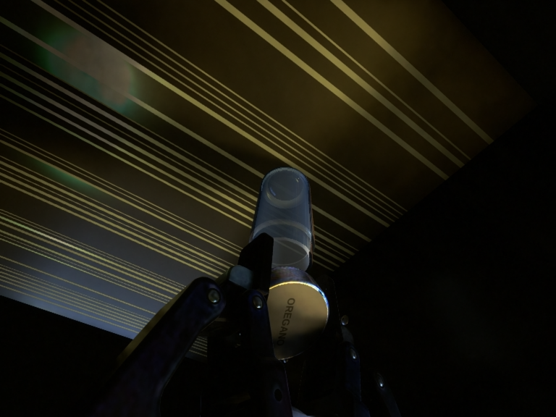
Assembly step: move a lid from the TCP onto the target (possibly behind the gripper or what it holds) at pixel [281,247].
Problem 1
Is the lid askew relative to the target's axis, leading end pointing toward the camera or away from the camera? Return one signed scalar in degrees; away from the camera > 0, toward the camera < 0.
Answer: 21
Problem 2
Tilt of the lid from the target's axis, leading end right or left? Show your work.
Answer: Leading end at (279, 304)
10 mm back along its center line: (284, 317)
If it were straight, that would be at (278, 322)
The difference has a component of 6.1 px right
At about 2.06 px/mm, that's 6.1 / 2.06 = 3.0 mm
Its back end leans asin(3.0 / 10) = 17° that way, so its leading end points left
=> left
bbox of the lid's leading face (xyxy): [236, 265, 318, 340]
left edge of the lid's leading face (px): (236, 309)
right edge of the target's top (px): (314, 249)
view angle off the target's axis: 44 deg
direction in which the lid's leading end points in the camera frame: [-0.26, -0.26, 0.93]
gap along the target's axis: 42.2 mm
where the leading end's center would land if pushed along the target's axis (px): (282, 247)
